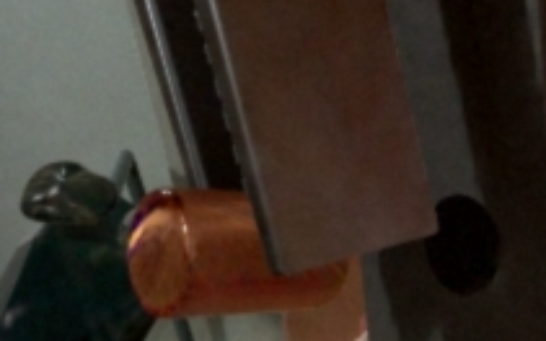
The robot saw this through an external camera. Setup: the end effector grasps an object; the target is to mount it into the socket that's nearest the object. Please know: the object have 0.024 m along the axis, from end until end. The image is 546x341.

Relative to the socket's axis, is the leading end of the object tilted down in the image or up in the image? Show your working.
Leading end at (318, 252)
20 mm back along its center line: (189, 253)
If it were straight, that would be at (192, 274)
The difference has a component of 21.9 px up in the image
At about 8.11 px/mm, that's 21.9 / 8.11 = 2.7 mm
Its back end leans asin(2.7 / 20) = 8° that way, so its leading end points down in the image
Answer: down
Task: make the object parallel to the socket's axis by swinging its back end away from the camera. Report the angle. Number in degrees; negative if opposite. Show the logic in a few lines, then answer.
Leading end at (318, 252)
20 mm back along its center line: (189, 253)
If it were straight, that would be at (192, 274)
The difference has a component of 0.0 px away from the camera
At about 4.33 px/mm, that's 0.0 / 4.33 = 0.0 mm
Its back end leans asin(0.0 / 20) = 0° that way
Answer: 0
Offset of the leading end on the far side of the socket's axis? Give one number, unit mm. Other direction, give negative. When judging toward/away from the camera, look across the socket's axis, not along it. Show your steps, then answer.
Leading end at (318, 252), socket at (460, 245)
Gap along the axis ≈ 26.0 mm
Pushed straight in, it lands at (441, 229)
Its miss has a component of 15.6 px away from the camera
Scale that way ≈ 4.55 px/mm
Offset = 15.6 / 4.55 = 3.4 mm
Answer: 3.4
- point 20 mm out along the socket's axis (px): (370, 264)
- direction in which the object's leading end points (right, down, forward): [0.67, 0.00, 0.74]
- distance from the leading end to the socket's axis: 4.6 mm
